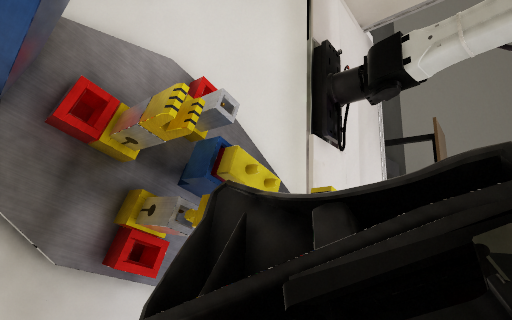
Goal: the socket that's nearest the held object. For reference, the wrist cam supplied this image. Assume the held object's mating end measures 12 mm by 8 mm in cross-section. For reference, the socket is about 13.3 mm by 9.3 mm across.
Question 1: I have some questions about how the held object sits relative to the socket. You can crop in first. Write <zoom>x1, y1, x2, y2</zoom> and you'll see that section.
<zoom>130, 160, 230, 260</zoom>
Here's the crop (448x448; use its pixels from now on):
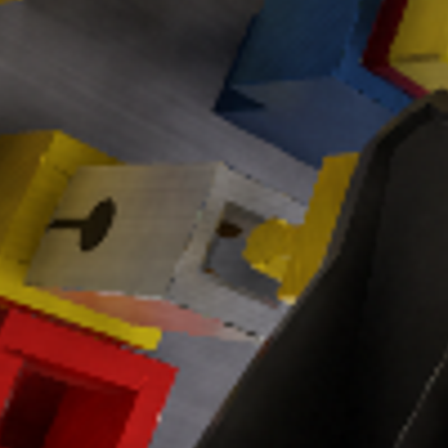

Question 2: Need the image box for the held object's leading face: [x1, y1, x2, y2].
[239, 225, 314, 289]

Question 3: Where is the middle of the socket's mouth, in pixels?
(252, 255)

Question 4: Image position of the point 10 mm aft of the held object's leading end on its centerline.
(318, 256)

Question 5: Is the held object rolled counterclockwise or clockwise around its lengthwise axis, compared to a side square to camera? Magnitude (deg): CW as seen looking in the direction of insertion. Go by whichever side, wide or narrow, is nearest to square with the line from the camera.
Clockwise, 23 degrees

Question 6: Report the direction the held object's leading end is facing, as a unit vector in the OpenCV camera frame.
[-0.75, 0.17, 0.64]

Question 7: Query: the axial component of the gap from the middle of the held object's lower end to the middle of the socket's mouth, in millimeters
3.1 mm

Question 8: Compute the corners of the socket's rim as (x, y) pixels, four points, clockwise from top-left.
(227, 204), (300, 240), (276, 305), (200, 272)

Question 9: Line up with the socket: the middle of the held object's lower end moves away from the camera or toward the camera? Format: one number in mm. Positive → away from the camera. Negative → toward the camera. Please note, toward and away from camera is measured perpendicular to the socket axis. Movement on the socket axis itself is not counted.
-2.3

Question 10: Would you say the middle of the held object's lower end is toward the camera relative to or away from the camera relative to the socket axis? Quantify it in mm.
Away, 2.3 mm

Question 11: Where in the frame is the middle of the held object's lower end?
(277, 257)
